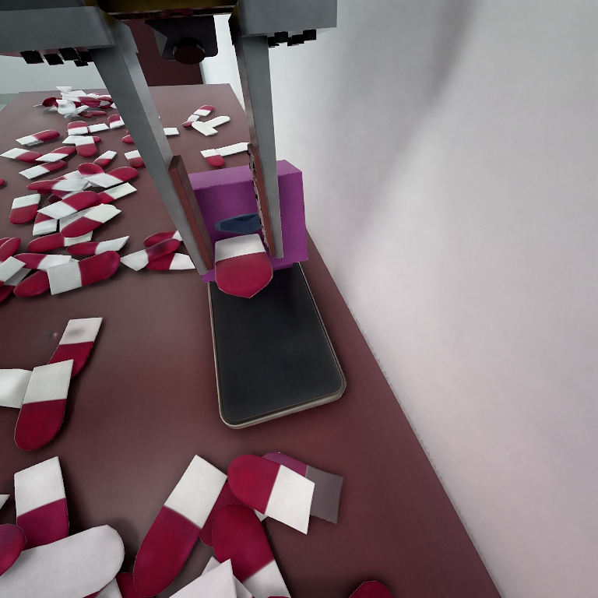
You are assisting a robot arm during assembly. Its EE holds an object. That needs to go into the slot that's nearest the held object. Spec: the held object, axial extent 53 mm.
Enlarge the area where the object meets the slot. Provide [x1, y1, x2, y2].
[180, 190, 310, 320]
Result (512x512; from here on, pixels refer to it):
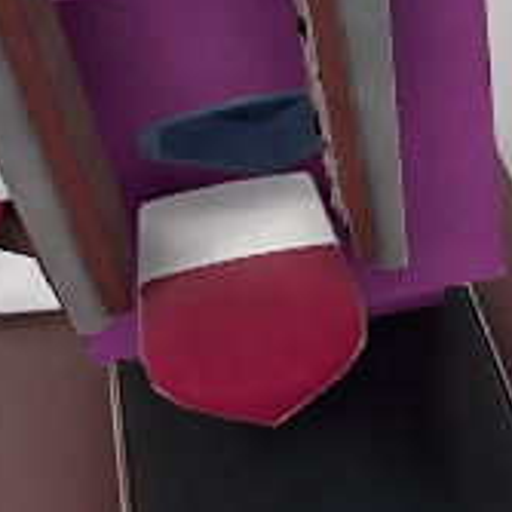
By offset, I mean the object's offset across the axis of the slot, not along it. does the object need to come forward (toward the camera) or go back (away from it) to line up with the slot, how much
forward, 6 mm
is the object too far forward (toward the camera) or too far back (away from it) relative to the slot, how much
too far back, 6 mm
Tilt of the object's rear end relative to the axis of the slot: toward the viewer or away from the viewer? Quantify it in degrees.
1 degree toward
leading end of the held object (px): [228, 198]
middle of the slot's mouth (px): [265, 136]
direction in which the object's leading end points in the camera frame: [-0.27, -0.57, 0.77]
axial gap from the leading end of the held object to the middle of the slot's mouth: 3 mm
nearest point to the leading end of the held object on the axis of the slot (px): [267, 144]
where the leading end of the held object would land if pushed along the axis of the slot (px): [226, 190]
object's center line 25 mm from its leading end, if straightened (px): [247, 283]
